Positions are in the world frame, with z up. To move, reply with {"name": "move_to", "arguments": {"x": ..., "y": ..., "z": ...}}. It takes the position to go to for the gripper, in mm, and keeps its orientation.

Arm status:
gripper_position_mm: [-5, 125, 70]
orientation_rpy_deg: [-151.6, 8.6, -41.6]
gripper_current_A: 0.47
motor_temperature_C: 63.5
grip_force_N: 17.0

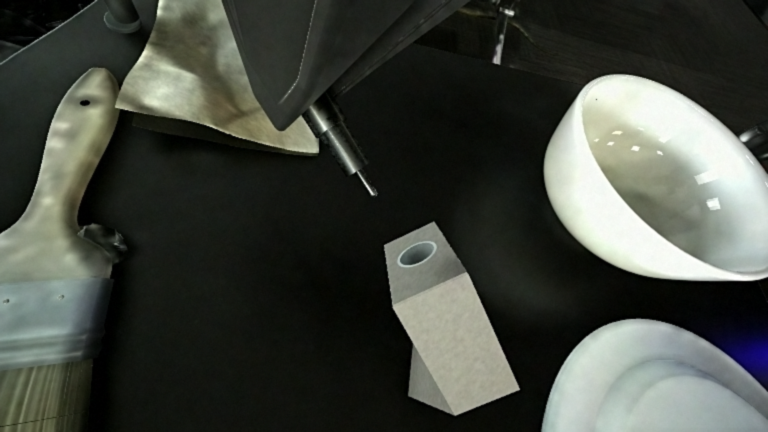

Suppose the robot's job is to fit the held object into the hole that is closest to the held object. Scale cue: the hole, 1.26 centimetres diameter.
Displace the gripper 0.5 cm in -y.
{"name": "move_to", "arguments": {"x": -5, "y": 120, "z": 70}}

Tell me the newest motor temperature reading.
63.5 C
